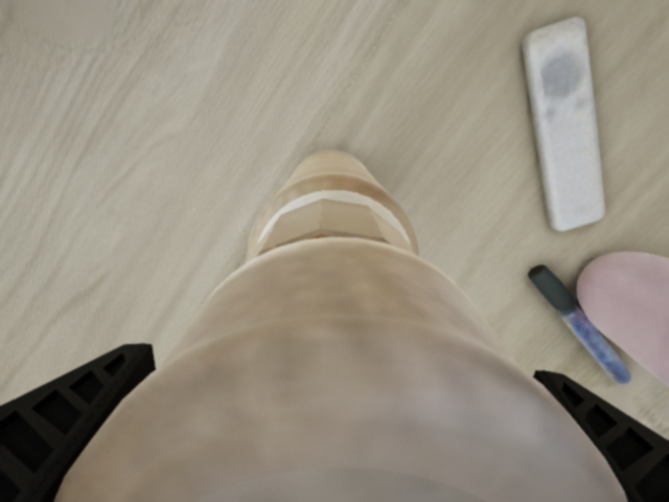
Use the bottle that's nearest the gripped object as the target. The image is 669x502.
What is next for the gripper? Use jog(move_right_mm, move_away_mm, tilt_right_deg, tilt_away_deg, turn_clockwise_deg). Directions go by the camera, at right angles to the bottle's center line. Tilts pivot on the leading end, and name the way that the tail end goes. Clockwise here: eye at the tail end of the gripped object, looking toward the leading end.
jog(-0.9, -0.1, 1, 0, 0)
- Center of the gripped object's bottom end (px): (337, 381)
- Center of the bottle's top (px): (332, 338)
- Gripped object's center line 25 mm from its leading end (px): (338, 485)
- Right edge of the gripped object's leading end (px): (489, 378)
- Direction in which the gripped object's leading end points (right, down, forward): [0.00, -0.30, 0.95]
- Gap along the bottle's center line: 17.3 mm
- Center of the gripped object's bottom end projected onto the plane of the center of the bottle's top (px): (336, 338)
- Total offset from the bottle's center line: 0.9 mm
